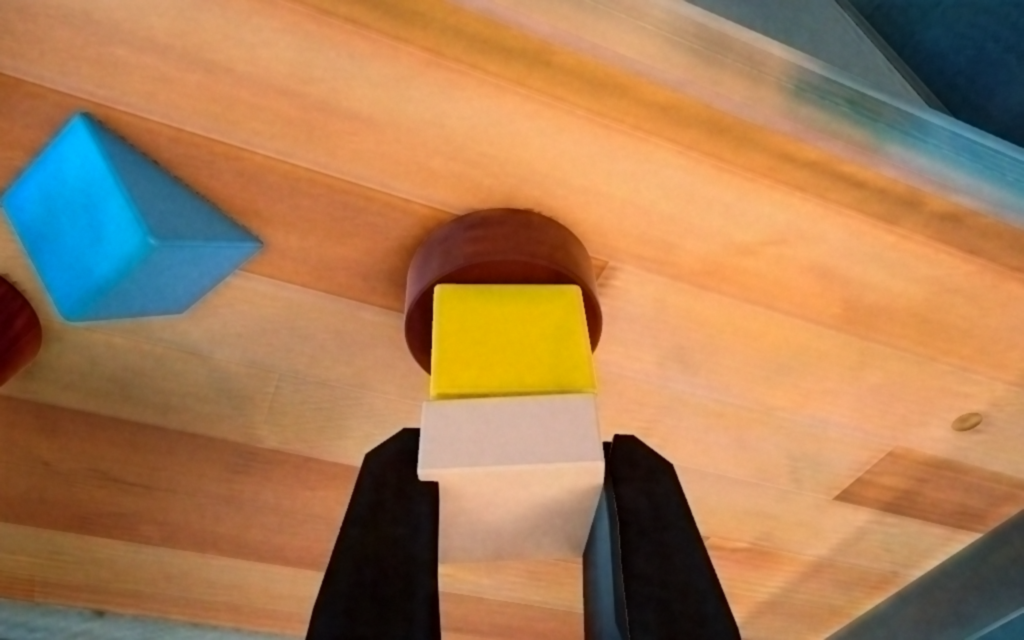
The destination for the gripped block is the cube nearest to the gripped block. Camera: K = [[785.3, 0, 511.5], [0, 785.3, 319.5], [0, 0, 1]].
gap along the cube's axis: 1.8 mm
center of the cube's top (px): (511, 445)
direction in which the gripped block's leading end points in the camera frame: [-0.02, -0.70, 0.71]
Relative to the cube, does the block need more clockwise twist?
Yes.
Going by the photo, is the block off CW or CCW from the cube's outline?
It's off 6° CCW.
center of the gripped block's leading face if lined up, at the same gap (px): (511, 453)
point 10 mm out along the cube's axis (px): (514, 493)
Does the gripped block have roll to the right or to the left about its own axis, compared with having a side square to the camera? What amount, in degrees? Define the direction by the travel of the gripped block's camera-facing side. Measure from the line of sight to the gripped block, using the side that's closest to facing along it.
left, 2°
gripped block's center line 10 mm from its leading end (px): (514, 496)
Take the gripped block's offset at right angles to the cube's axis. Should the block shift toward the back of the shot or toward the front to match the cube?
Toward the back
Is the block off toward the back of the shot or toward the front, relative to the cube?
Toward the front
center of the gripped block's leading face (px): (513, 447)
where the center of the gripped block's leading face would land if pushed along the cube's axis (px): (512, 439)
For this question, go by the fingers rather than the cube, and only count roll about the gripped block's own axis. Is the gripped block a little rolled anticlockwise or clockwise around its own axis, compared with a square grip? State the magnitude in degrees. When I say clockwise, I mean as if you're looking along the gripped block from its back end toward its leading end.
anticlockwise, 8°
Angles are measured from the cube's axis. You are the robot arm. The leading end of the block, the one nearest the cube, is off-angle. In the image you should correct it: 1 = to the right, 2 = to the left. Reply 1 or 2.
2
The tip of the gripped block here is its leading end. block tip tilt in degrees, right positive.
2
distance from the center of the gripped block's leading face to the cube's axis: 1.9 mm
